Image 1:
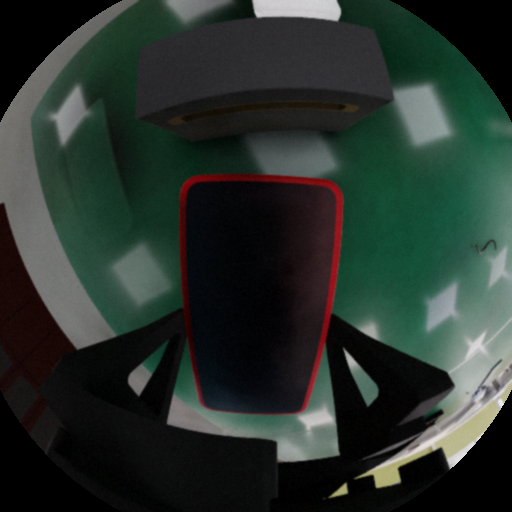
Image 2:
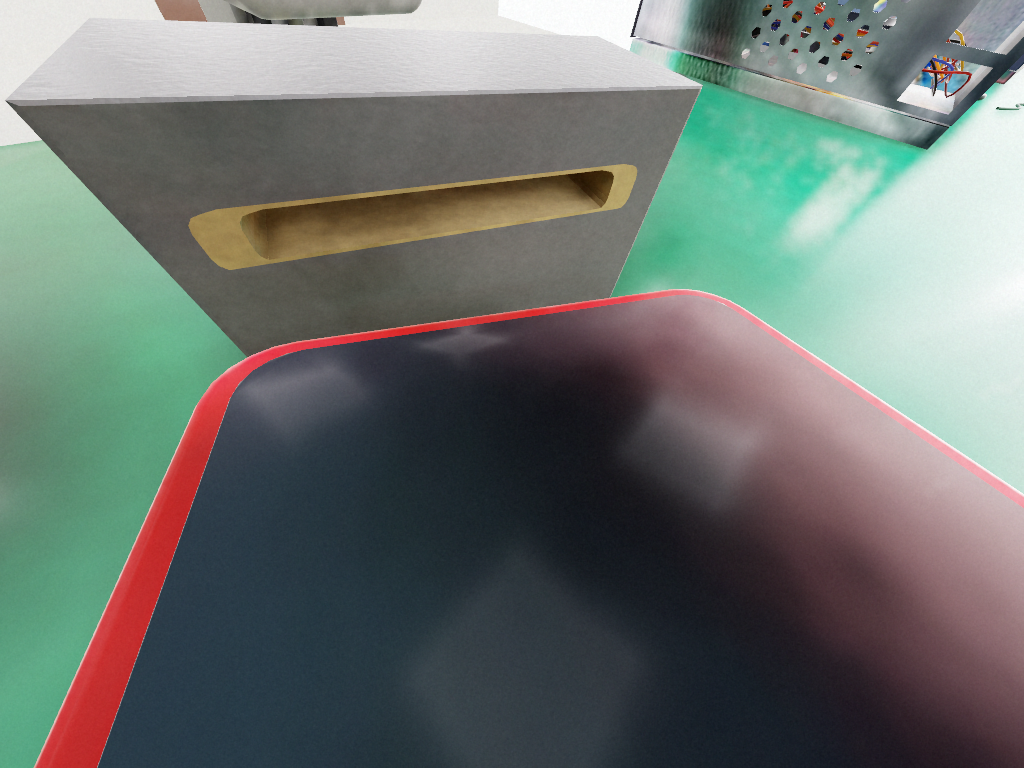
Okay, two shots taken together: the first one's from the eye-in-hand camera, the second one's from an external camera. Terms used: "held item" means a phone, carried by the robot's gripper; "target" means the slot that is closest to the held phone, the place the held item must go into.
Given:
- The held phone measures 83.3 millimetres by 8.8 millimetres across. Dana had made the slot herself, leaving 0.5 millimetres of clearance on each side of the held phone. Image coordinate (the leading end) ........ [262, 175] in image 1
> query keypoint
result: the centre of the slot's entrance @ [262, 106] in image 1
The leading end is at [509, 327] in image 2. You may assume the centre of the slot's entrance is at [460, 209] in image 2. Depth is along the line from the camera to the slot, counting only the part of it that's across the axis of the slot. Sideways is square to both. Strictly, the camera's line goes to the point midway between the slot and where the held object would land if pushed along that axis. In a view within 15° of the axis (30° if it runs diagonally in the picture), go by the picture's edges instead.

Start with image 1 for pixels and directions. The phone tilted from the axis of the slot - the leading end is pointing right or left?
right
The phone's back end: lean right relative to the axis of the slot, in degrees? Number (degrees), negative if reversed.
-6
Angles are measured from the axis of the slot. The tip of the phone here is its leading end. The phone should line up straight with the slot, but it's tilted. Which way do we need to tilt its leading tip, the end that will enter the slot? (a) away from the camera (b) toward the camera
b
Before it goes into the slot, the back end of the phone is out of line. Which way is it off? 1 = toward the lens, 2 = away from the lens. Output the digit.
1
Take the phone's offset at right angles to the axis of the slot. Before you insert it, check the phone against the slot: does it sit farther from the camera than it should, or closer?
Farther
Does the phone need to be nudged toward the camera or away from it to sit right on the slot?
Toward it
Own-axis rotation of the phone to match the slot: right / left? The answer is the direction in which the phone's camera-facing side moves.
left
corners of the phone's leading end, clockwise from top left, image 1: [188, 174], [335, 179], [330, 182], [193, 177]
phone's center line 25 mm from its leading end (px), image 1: [260, 224]
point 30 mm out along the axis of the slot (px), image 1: [267, 162]
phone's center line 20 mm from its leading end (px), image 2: [557, 411]
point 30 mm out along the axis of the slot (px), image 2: [513, 293]
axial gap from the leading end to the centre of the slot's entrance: 36.2 mm
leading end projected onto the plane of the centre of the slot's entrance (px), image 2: [446, 218]
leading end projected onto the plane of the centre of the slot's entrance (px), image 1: [256, 108]
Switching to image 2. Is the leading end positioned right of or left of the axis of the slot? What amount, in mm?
3.7 mm left
